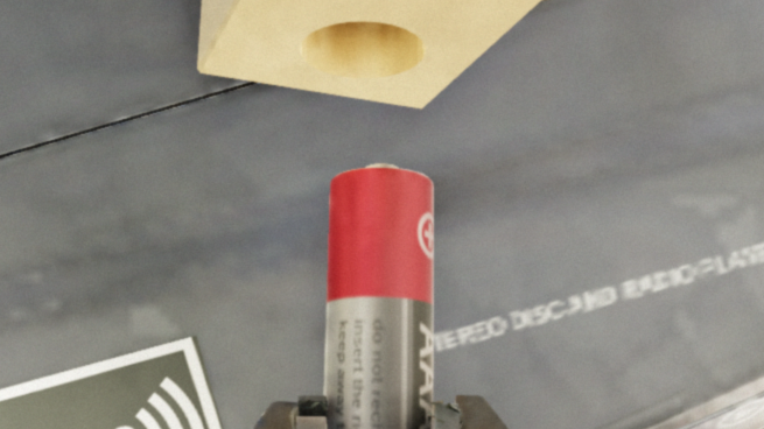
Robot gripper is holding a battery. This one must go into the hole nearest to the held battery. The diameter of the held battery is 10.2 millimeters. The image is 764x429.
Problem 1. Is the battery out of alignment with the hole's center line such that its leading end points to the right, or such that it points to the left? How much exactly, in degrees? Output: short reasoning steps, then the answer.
Leading end at (382, 167)
20 mm back along its center line: (378, 370)
If it were straight, that would be at (382, 369)
The difference has a component of 3.2 px to the left
At about 10.66 px/mm, that's 3.2 / 10.66 = 0.3 mm
Its back end leans asin(0.3 / 20) = 1° that way, so its leading end points to the right
So: right, 1°
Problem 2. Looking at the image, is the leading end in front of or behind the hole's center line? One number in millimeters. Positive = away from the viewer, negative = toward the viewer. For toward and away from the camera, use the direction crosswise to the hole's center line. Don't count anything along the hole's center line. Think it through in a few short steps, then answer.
Leading end at (382, 167), hole at (362, 51)
Gap along the axis ≈ 11.9 mm
Pushed straight in, it lands at (382, 60)
Its miss has a component of 8.8 px away from the viewer
Scale that way ≈ 4.35 px/mm
Offset = 8.8 / 4.35 = 2.0 mm
So: 2.0
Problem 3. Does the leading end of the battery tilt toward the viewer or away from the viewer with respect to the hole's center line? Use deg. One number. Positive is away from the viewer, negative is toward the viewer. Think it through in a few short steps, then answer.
If it were straight, the battery would be seen about 70° from end-on
It's seen about 73° from end-on
Its back end leans 73 - 70 = 3° away from the viewer, so its leading end points toward the viewer
So: -3
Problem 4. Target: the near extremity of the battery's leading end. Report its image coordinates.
(382, 153)
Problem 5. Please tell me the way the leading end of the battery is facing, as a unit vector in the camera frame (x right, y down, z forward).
[0.02, -0.96, 0.27]
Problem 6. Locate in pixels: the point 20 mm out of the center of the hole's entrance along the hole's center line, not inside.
(361, 240)
